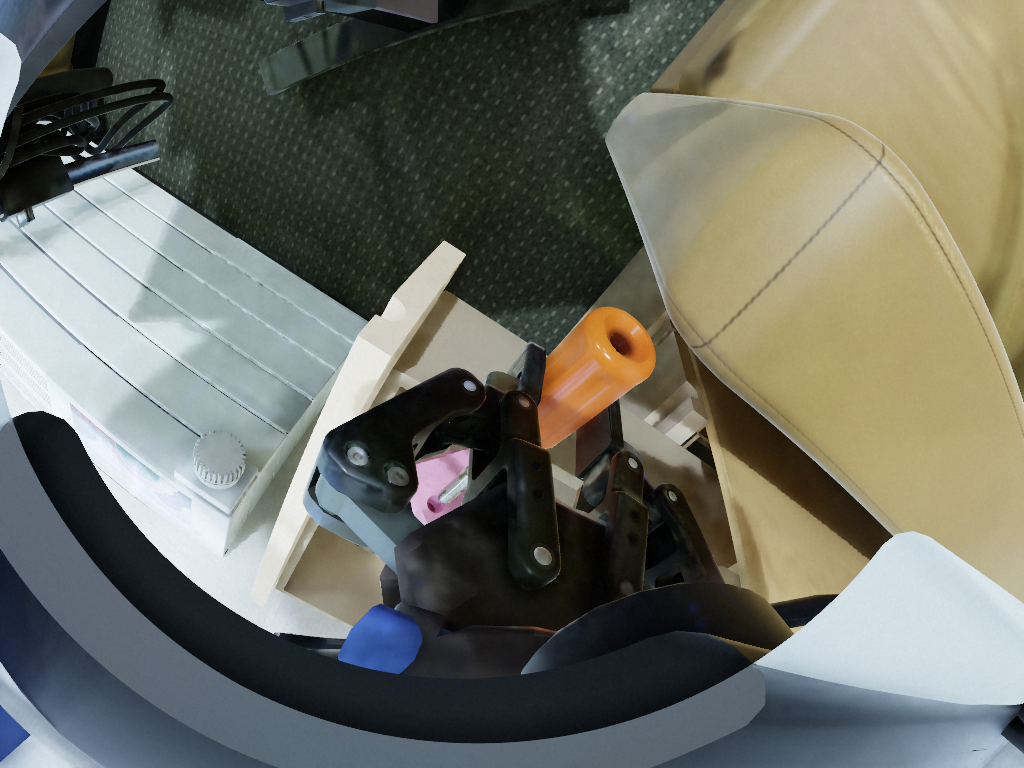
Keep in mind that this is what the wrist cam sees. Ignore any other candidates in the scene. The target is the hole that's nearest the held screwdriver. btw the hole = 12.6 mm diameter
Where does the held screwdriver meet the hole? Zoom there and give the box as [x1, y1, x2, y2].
[400, 470, 500, 570]
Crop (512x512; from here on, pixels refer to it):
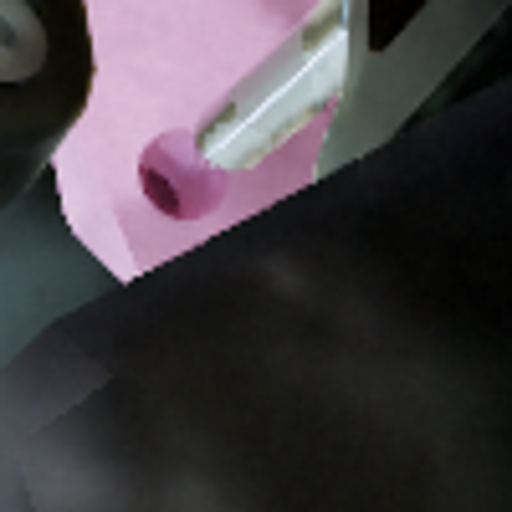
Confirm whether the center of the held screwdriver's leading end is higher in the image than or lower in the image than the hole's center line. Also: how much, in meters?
0.0019 m lower
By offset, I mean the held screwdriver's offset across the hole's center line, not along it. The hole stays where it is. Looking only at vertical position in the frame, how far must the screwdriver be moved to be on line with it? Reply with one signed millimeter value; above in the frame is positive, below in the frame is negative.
+1.9 mm
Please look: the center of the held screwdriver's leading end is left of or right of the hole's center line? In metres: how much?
0.0023 m left
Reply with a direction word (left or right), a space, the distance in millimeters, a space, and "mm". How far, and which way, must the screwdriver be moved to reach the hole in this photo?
right 2.3 mm
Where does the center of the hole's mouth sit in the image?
(183, 174)
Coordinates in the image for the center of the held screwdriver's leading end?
(201, 159)
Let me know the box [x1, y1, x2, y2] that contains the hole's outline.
[138, 129, 227, 220]
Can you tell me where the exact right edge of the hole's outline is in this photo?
(228, 182)
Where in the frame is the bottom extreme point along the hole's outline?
(180, 220)
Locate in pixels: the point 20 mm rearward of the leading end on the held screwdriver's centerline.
(255, 113)
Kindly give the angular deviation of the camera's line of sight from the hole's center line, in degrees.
25
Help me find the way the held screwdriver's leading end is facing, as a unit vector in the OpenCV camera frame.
[-0.45, 0.48, 0.75]
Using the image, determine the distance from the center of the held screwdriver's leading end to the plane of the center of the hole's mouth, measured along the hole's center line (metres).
0.0133
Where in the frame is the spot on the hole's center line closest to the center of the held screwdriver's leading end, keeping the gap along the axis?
(218, 148)
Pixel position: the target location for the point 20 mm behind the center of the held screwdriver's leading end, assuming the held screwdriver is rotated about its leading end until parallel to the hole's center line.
(258, 117)
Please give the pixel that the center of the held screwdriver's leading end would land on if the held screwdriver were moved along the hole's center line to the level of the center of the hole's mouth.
(166, 185)
